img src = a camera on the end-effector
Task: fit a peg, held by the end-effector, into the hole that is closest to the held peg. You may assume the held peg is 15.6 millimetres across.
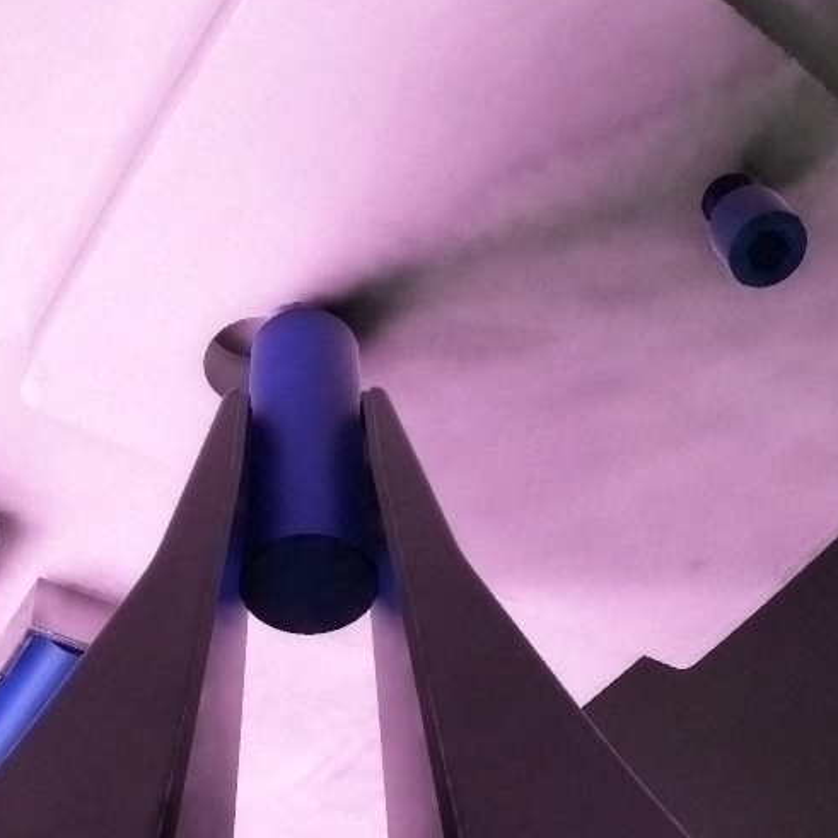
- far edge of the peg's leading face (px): (308, 396)
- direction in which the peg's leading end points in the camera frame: [0.05, -0.59, 0.81]
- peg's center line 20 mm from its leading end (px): (306, 433)
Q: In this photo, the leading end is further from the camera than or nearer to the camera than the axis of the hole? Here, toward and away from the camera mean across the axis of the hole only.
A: nearer
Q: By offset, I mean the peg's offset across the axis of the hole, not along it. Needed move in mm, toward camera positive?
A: -3.3 mm
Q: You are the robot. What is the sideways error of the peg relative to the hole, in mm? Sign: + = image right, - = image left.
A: +6.6 mm
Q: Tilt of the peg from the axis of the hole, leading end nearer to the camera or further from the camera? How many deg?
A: 3° further
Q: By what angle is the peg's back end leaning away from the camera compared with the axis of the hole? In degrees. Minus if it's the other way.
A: -3
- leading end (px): (304, 352)
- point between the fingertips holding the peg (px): (300, 402)
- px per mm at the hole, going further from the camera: 5.4
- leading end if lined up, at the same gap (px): (261, 375)
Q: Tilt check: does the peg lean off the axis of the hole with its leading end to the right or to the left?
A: right
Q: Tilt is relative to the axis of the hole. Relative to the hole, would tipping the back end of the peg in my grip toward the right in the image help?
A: Yes
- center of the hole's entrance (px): (260, 364)
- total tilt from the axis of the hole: 5°
